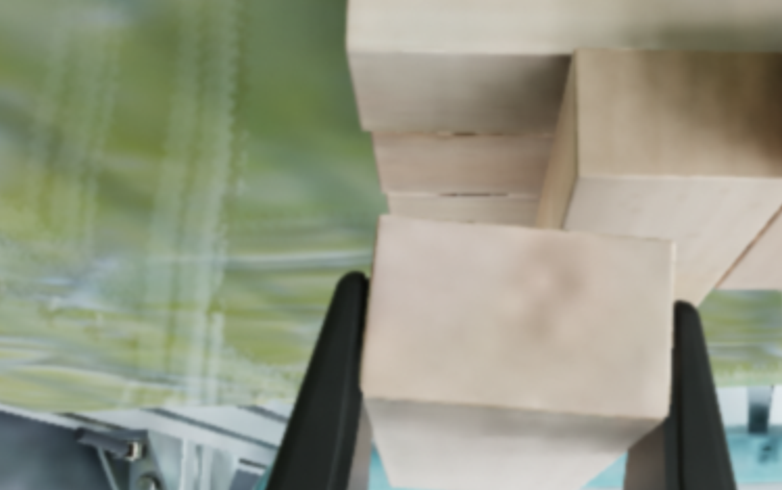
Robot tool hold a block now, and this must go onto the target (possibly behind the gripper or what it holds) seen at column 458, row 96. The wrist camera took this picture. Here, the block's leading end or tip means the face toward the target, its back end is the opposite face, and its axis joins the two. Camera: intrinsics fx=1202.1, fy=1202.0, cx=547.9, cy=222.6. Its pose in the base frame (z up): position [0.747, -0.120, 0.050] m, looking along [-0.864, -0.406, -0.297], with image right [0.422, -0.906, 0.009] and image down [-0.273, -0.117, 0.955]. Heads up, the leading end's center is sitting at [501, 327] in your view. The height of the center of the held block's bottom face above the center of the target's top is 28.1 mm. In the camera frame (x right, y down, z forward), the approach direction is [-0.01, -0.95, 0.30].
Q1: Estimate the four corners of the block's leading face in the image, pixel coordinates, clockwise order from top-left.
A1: [377, 211], [676, 238], [572, 392], [400, 378]
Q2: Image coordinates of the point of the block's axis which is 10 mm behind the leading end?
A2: [494, 418]
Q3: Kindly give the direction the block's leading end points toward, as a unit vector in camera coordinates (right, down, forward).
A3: [0.06, -0.95, 0.31]
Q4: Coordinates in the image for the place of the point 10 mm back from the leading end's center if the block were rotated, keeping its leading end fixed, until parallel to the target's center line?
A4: [501, 418]
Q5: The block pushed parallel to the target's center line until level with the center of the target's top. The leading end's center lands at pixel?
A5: [502, 90]
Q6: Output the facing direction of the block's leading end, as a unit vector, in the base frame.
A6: [0.02, -0.07, -1.00]
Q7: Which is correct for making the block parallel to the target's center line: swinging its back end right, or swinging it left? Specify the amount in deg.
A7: Right, 4°
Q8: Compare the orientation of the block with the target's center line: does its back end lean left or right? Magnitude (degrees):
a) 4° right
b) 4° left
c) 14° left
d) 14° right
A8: b
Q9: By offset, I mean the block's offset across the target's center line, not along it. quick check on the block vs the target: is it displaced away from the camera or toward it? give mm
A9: toward the camera, 2 mm
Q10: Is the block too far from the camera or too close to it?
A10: Too close to the camera, by 2 mm.
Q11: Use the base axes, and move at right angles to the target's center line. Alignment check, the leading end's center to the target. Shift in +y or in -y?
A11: +y
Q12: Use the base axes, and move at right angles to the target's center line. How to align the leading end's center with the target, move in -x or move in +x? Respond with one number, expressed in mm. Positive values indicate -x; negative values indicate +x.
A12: +4
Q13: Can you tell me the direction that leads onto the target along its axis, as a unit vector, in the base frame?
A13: [0.00, 0.00, -1.00]
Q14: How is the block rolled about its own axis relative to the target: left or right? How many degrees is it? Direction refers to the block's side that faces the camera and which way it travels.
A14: Right, 1°
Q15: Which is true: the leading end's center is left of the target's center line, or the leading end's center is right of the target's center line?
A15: Right
